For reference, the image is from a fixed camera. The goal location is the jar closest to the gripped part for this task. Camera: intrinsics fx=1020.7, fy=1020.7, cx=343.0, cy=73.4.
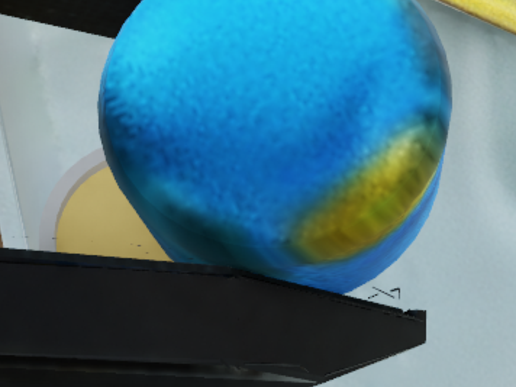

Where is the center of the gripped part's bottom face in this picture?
[288, 154]
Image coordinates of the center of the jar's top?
[141, 230]
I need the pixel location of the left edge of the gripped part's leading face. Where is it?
[135, 152]
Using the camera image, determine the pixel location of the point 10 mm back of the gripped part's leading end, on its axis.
[280, 119]
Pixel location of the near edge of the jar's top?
[130, 332]
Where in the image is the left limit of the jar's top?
[38, 224]
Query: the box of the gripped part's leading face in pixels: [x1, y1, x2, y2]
[136, 18, 441, 307]
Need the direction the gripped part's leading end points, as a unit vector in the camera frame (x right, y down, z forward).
[0.03, 0.42, 0.91]
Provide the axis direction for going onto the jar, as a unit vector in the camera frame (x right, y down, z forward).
[-0.14, 0.43, 0.89]
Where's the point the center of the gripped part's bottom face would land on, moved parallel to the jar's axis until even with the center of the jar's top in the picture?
[264, 240]
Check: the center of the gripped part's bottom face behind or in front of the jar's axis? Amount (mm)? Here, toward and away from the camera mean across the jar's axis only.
0.4 mm in front
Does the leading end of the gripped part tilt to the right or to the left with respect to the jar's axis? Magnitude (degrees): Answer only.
10° right
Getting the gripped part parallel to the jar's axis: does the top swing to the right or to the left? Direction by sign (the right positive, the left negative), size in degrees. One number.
10
